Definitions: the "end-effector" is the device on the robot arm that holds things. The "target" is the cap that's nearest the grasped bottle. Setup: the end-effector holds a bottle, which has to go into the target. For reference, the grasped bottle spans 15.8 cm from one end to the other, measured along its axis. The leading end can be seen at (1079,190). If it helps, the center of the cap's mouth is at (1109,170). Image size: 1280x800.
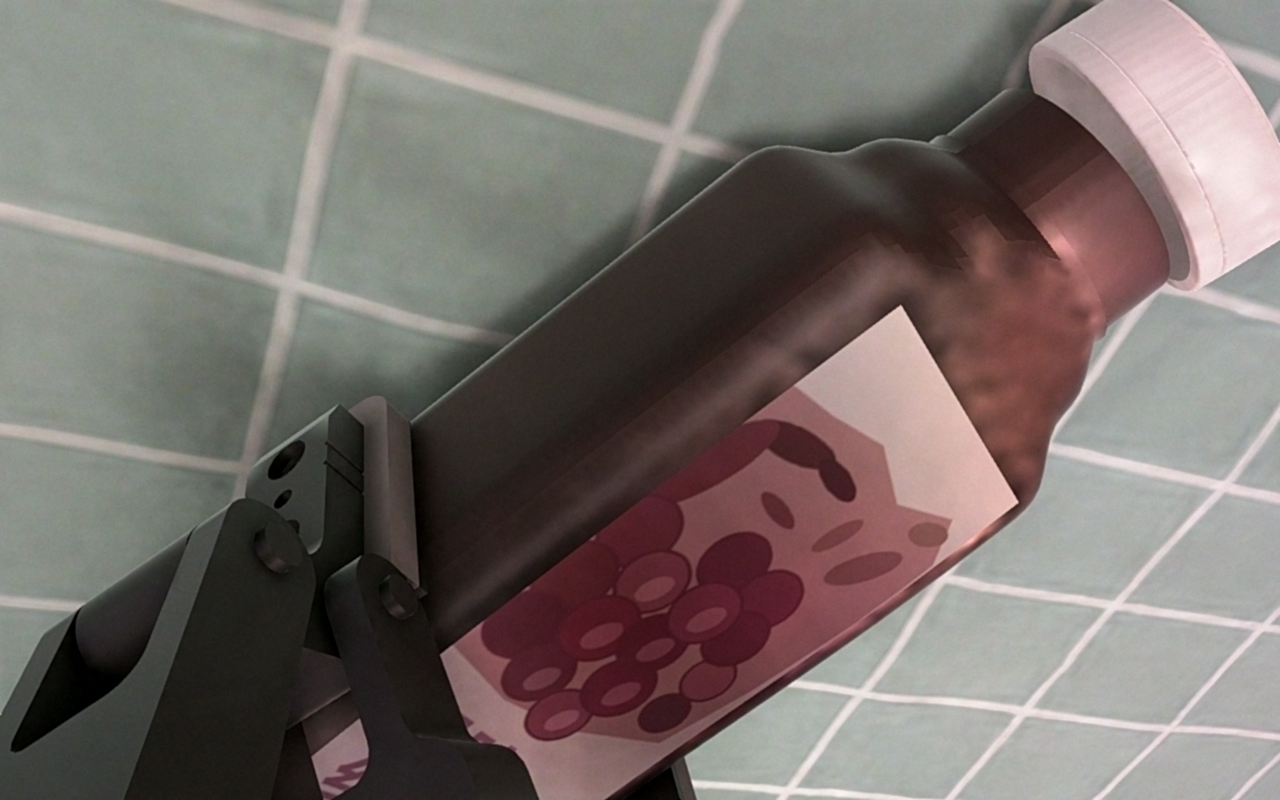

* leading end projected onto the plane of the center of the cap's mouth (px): (1105,174)
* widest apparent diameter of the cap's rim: 263 px
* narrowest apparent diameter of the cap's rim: 66 px

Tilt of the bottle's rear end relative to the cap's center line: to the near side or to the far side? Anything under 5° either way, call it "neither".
near side

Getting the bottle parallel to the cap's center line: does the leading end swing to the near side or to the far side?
near side

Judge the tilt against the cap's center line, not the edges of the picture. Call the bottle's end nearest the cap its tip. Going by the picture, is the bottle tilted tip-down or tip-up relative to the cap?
tip-up

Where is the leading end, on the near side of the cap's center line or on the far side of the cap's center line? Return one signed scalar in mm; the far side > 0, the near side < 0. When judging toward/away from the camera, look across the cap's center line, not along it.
4

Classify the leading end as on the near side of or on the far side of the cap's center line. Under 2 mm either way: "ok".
far side
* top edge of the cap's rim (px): (1038,59)
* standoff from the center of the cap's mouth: 4 mm
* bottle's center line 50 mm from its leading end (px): (801,402)
